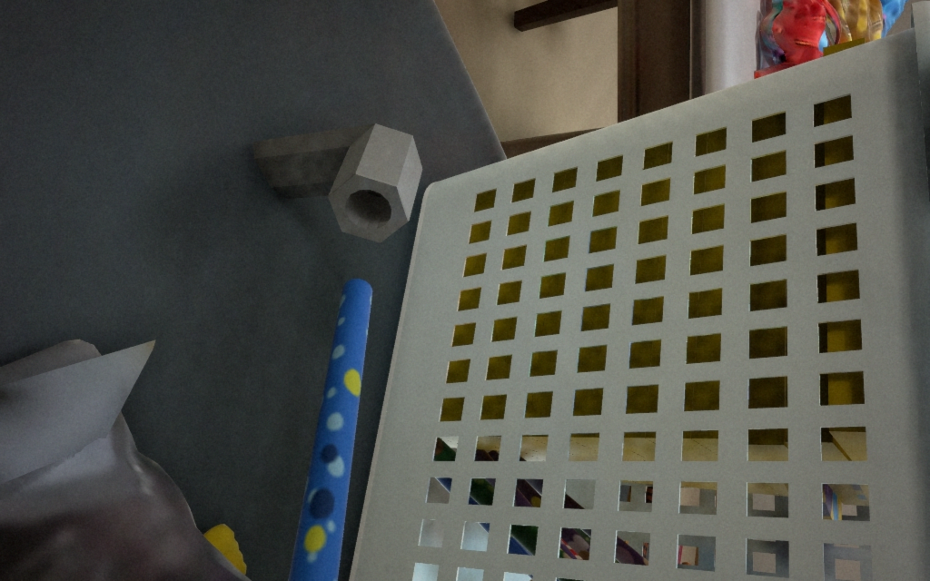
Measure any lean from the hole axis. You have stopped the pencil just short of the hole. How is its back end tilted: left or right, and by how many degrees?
Right, 5°
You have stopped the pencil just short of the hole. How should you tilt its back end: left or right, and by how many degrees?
Left, 5°
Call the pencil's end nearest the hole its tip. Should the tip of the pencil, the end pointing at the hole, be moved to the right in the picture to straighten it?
Yes
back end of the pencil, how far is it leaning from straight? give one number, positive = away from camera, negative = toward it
-9°
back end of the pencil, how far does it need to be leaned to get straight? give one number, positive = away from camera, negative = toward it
+9°
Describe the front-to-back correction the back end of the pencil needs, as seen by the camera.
Leaning away from the camera
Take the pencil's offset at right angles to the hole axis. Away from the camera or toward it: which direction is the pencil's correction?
Toward the camera.
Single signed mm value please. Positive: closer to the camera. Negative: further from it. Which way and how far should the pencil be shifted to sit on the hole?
13
